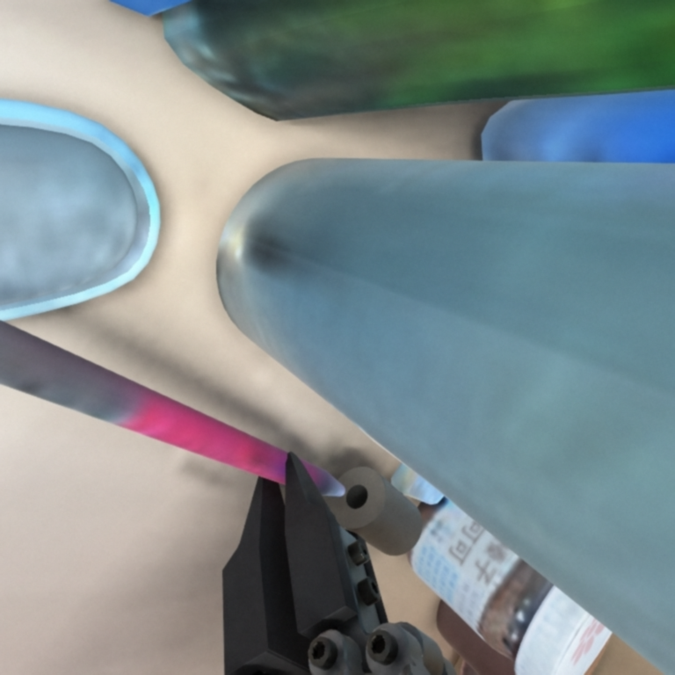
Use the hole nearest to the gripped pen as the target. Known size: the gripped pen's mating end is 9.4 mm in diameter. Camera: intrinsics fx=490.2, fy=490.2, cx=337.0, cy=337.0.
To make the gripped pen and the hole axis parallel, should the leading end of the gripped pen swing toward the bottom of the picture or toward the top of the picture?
Down
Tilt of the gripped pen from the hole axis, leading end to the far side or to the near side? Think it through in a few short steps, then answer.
If it were straight, the gripped pen would be seen about 36° from end-on
It's seen about 27° from end-on
Its rear end leans 36 - 27 = 9° to the near side, so its leading end points to the far side
Answer: Far side
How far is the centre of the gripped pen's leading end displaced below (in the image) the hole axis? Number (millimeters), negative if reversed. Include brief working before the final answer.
Leading end at [340, 490], hole at [356, 496]
Gap along the axis ≈ 11.7 mm
Pushed straight in, it lands at [354, 500]
Its miss has a component of 4.9 px toward the bottom of the picture
Scale that way ≈ 2.49 px/mm
Offset = 4.9 / 2.49 = 2.0 mm
Answer: 2.0
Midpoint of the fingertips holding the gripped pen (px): [280, 459]
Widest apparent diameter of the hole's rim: 25 px
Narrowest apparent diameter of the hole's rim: 20 px
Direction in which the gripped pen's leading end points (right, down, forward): [0.42, 0.42, 0.80]
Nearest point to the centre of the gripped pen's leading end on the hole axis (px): [343, 486]
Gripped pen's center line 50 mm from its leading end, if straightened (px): [267, 436]
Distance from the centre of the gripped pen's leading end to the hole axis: 2.0 mm
